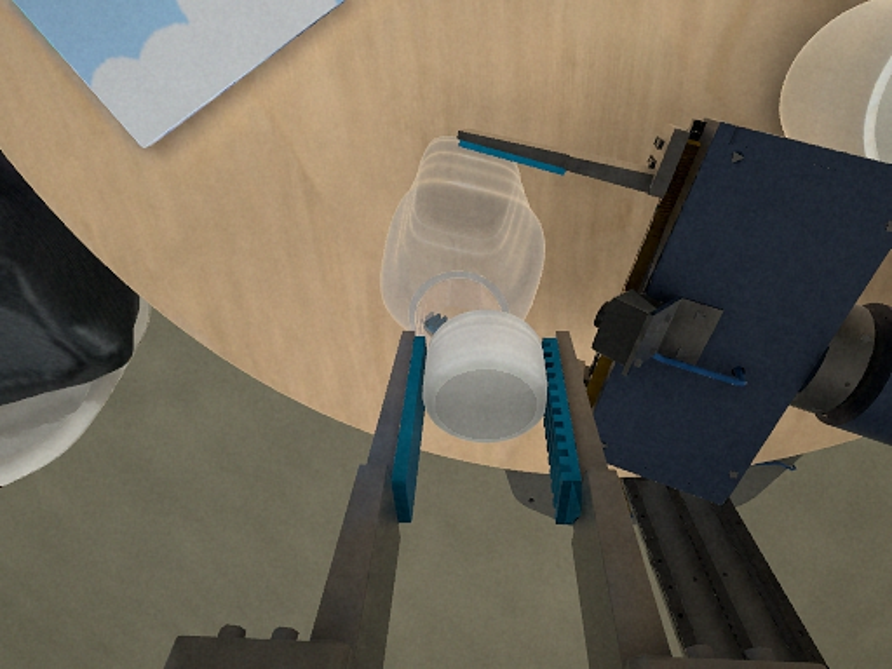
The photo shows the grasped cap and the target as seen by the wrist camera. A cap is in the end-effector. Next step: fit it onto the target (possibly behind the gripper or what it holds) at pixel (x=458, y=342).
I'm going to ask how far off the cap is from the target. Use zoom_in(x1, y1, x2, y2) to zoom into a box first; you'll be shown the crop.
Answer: zoom_in(380, 240, 620, 480)
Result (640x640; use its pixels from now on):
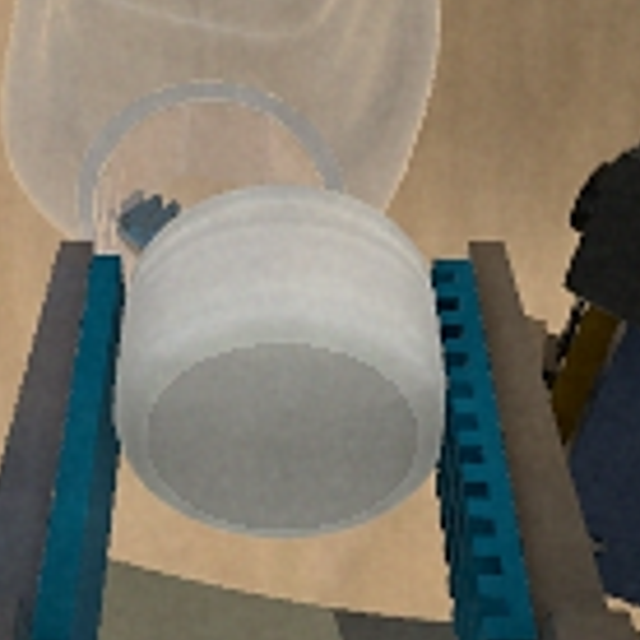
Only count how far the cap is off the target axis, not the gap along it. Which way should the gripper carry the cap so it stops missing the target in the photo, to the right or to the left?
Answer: It should carry it to the left.
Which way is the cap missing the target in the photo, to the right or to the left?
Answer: It's missing it to the right.
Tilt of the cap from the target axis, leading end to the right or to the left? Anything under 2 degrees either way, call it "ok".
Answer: ok
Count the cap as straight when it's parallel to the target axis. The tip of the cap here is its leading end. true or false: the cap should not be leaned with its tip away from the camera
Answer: false
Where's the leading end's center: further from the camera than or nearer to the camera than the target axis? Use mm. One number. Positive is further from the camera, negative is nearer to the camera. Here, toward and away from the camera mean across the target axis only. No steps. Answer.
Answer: -1.0
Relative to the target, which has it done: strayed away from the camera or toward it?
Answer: toward
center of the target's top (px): (208, 270)
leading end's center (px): (279, 293)
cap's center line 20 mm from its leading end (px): (281, 429)
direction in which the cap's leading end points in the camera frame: [0.05, -0.63, 0.77]
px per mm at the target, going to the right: 8.8
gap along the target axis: 7.0 mm
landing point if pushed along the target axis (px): (278, 262)
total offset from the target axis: 7.9 mm
